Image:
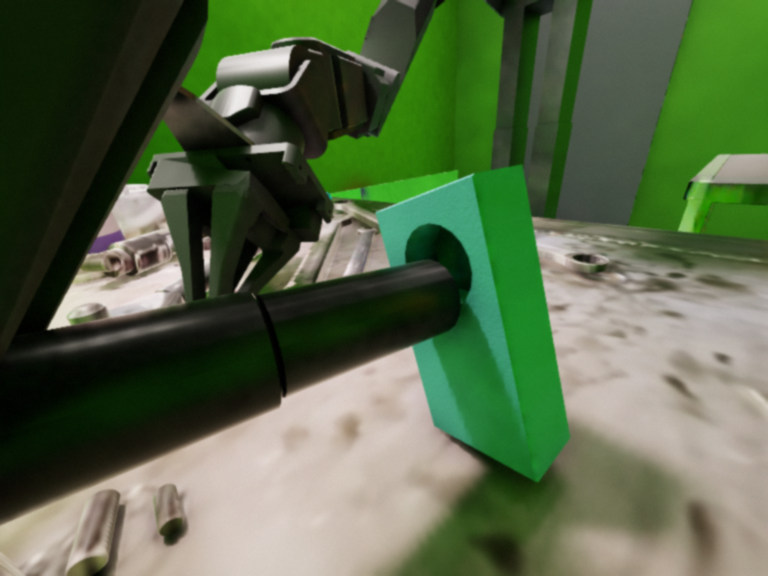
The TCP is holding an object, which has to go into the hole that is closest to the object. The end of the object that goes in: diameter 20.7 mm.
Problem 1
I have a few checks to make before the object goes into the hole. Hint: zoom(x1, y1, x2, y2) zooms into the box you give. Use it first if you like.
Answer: zoom(90, 90, 530, 530)
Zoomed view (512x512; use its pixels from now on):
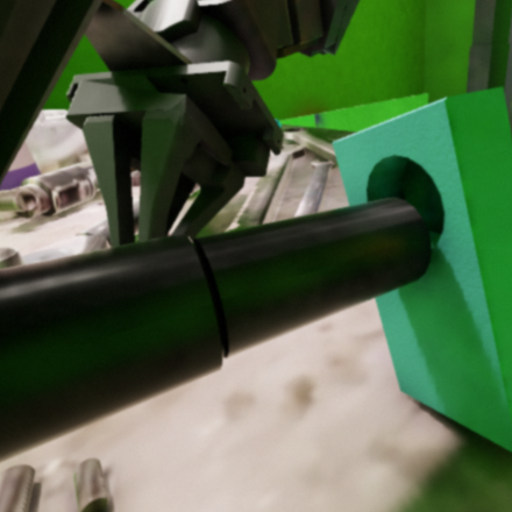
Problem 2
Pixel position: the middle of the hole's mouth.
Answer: [401, 206]
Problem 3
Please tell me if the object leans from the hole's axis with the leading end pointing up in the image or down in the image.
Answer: down
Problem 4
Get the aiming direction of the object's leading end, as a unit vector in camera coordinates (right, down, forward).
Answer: [0.82, -0.21, 0.53]
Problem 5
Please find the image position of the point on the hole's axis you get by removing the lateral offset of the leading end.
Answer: [395, 209]
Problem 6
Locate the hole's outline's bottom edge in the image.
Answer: [423, 253]
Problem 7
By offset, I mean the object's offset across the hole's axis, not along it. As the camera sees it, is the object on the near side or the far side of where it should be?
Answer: the far side
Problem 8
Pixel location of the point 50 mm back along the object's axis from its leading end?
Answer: [176, 307]
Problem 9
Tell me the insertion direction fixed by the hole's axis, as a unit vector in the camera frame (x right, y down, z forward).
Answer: [0.78, -0.33, 0.54]
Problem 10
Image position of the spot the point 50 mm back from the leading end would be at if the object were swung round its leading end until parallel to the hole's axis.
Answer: [188, 344]
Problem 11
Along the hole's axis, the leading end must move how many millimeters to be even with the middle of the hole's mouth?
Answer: 2.0 mm
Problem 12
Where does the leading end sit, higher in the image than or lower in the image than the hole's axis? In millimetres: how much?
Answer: lower, 7.0 mm
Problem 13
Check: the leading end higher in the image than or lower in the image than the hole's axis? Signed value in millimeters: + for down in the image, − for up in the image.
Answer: 7.0
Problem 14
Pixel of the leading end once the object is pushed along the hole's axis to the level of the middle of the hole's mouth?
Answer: [405, 237]
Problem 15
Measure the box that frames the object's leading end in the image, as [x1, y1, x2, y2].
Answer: [372, 196, 433, 281]
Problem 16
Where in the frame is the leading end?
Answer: [399, 239]
